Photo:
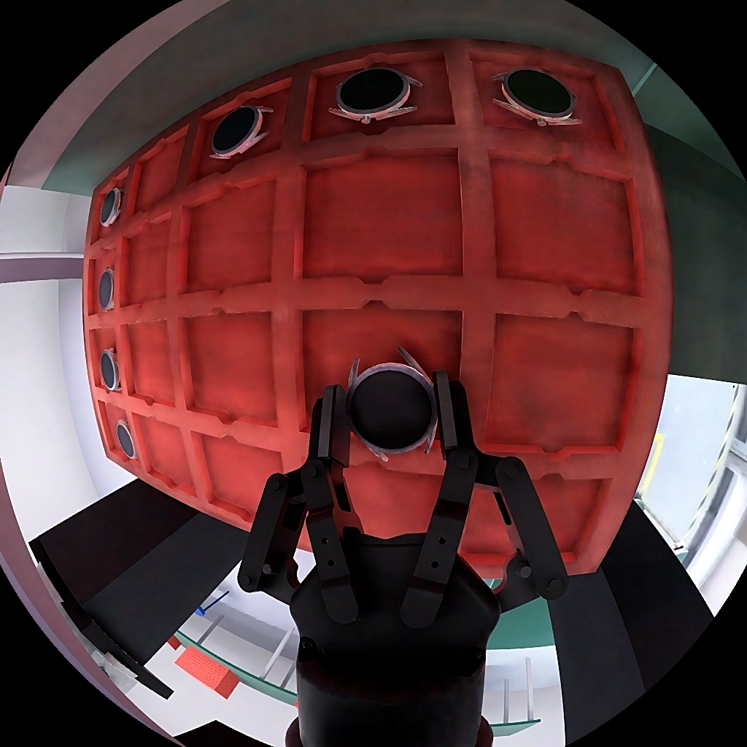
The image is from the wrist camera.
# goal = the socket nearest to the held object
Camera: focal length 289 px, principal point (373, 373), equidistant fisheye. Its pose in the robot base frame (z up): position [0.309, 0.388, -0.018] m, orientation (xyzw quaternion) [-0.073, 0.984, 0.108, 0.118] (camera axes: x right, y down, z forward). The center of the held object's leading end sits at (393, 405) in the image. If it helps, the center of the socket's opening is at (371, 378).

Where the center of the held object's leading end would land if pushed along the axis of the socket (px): (393, 404)
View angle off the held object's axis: 16.3°
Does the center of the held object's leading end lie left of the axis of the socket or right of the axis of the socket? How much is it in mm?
11.9 mm right
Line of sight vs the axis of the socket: 19.3°
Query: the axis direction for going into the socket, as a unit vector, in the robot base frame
[0.00, 0.00, -1.00]
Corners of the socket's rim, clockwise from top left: (293, 301), (464, 301), (453, 456), (299, 437)
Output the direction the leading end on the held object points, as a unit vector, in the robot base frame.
[0.05, 0.07, -1.00]
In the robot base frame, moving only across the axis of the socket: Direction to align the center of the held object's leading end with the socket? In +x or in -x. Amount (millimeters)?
13.5 mm +x
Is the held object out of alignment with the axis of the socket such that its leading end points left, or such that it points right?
Left
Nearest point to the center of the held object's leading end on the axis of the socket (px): (370, 378)
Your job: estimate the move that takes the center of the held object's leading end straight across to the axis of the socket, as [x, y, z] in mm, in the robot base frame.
[13.5, -12.2, 0.0]
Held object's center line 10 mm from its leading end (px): (390, 410)
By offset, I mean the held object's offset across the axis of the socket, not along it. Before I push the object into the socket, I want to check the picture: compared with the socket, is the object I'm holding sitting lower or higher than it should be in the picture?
lower
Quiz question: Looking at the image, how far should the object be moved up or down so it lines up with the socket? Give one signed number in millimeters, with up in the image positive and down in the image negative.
+13.7 mm
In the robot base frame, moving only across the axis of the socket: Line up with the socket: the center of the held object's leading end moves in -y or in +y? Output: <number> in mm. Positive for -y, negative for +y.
12.2
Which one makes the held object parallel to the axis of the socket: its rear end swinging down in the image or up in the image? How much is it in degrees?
3.4° down
